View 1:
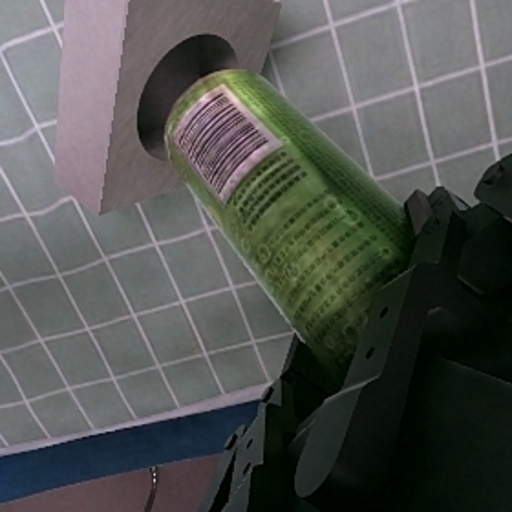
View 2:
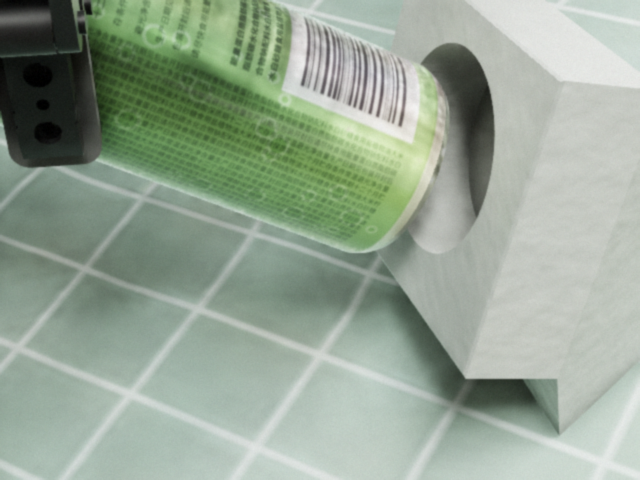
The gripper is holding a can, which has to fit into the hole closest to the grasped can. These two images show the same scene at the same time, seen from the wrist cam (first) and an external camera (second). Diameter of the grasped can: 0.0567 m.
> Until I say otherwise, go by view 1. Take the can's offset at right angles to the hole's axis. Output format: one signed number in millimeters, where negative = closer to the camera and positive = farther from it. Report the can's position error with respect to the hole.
10.5
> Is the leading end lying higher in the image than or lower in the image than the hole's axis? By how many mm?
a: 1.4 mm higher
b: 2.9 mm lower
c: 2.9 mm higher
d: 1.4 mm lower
d
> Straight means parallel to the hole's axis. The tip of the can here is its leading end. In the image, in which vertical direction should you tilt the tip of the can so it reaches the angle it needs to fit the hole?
Down
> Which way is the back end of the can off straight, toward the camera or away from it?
Toward the camera, by 11°.
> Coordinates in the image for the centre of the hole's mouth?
(193, 102)
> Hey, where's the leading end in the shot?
(217, 120)
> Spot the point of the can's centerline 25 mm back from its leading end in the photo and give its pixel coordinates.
(247, 154)
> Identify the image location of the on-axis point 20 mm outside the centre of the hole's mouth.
(227, 123)
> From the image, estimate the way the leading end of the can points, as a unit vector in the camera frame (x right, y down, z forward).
[-0.60, -0.66, 0.45]
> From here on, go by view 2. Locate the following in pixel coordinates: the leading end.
(398, 165)
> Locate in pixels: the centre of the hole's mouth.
(440, 148)
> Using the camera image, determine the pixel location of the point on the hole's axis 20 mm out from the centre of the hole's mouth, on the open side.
(376, 143)
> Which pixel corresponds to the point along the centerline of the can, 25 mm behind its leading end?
(323, 134)
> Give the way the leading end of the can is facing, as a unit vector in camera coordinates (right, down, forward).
[0.86, 0.31, 0.40]
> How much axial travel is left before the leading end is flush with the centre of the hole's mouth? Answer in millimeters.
8.4 mm
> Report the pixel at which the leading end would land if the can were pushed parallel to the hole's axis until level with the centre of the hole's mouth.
(424, 166)
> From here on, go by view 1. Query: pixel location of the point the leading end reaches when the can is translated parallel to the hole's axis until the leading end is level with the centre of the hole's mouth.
(203, 112)
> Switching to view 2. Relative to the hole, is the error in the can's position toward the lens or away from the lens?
Away from the lens
